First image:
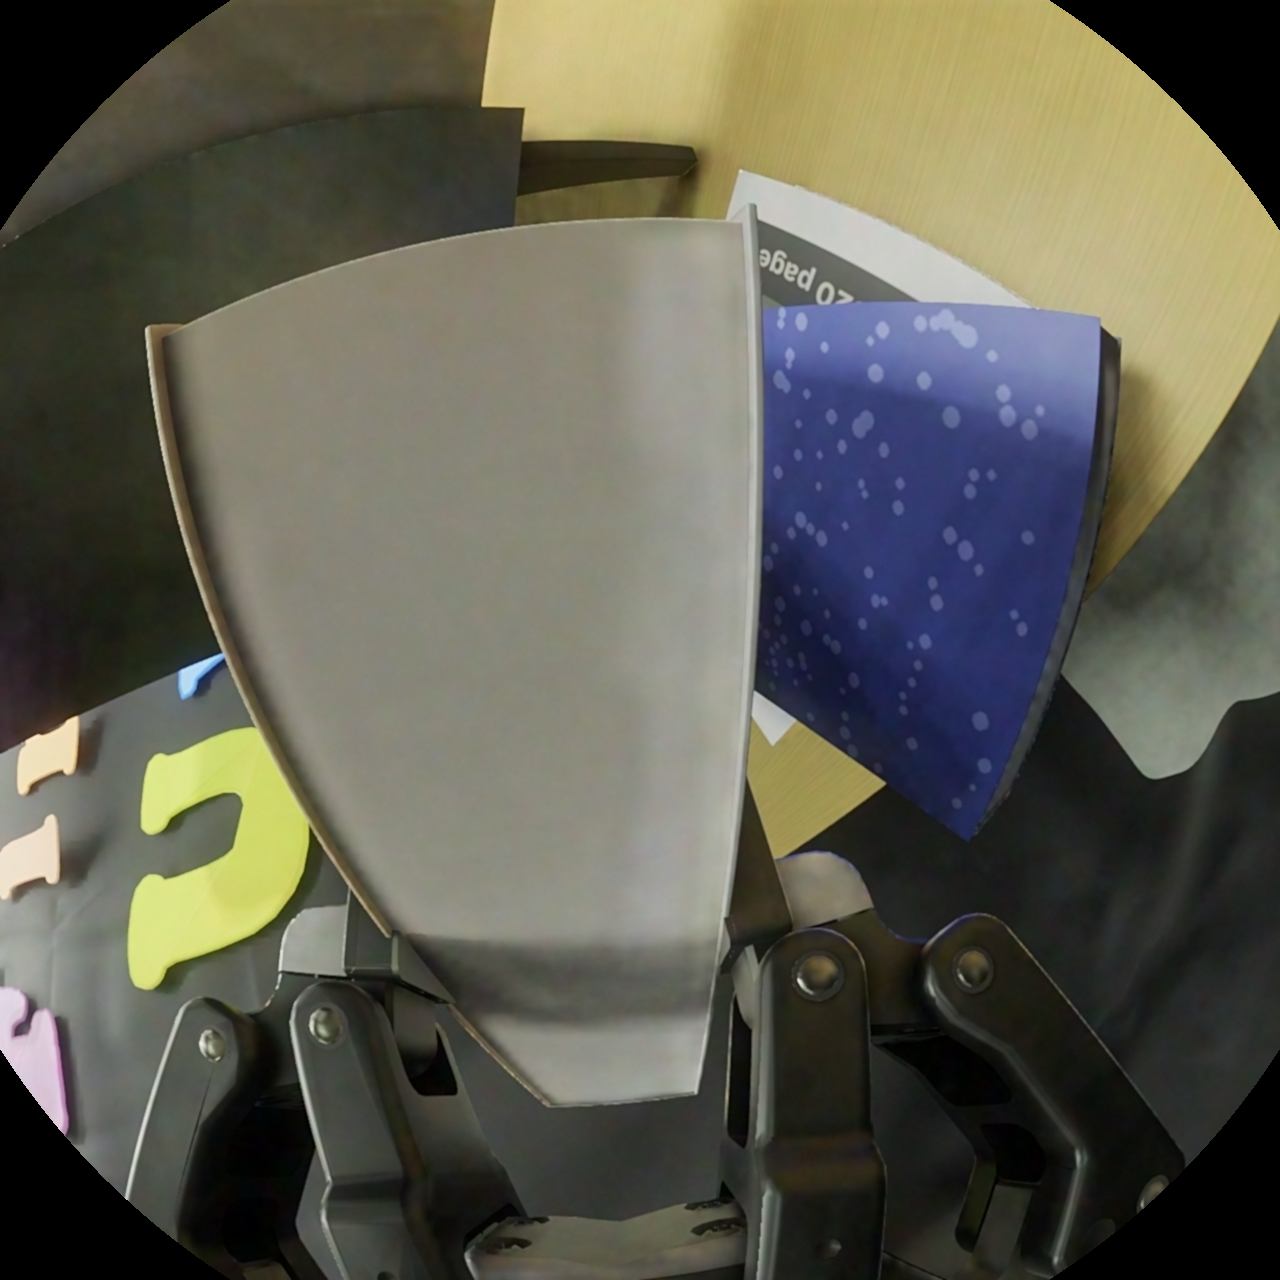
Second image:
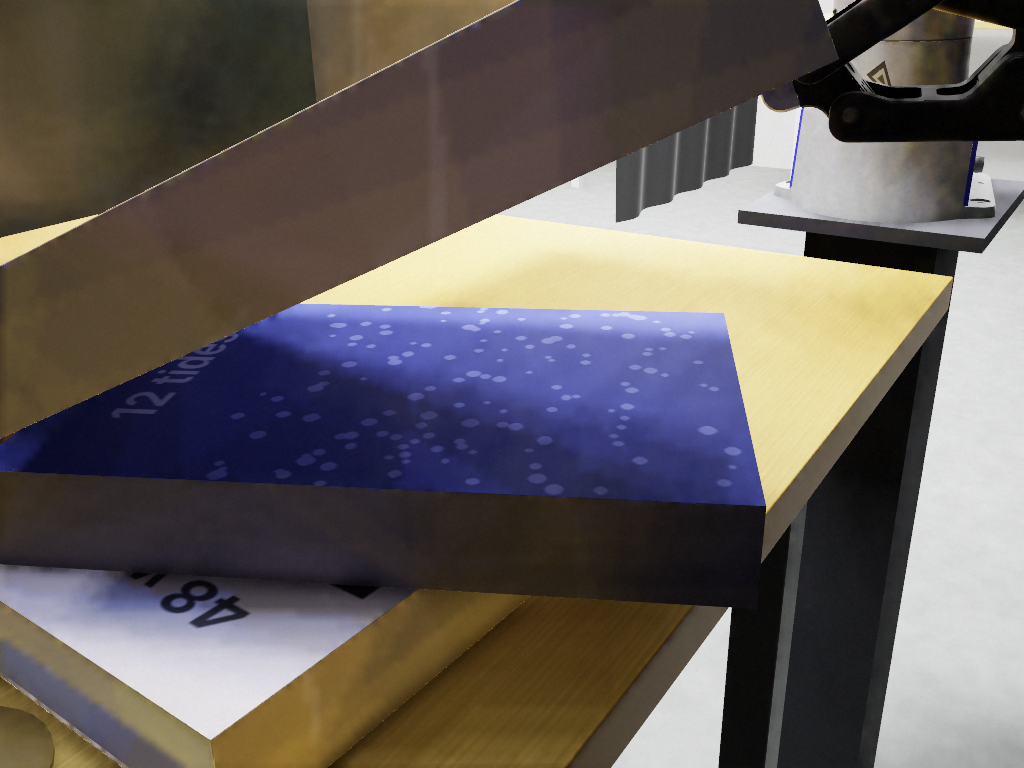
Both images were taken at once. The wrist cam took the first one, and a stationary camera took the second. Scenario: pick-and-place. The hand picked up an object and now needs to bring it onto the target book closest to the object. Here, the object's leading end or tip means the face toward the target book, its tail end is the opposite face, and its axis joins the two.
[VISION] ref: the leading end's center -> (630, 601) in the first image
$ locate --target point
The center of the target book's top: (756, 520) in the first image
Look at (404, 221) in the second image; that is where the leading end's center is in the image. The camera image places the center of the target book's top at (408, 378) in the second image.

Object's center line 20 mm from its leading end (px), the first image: (572, 607)
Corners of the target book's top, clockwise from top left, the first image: (598, 336), (1101, 315), (969, 843), (626, 603)
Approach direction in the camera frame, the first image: [0.86, -0.32, 0.41]
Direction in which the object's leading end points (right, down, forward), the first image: [0.99, -0.10, 0.07]
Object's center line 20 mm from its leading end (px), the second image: (376, 165)
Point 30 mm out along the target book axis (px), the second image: (402, 301)
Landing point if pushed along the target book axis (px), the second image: (415, 393)
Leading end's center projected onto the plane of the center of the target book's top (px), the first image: (766, 557)
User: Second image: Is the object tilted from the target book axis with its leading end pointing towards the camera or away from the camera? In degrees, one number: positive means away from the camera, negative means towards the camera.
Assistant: -8
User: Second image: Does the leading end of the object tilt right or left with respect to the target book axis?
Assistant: Right
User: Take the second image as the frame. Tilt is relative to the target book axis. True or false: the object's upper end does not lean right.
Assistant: true
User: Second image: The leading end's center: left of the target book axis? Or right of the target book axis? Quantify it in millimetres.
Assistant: 2 mm right
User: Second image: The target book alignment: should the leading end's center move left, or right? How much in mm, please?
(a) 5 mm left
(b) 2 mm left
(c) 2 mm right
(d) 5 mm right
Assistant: b
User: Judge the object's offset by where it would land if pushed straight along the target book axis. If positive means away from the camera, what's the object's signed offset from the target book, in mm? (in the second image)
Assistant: -15 mm
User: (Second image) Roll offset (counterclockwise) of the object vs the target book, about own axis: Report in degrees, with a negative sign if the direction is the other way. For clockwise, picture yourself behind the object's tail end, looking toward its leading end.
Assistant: 1
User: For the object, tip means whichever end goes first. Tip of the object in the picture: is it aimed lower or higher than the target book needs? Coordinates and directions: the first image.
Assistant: lower
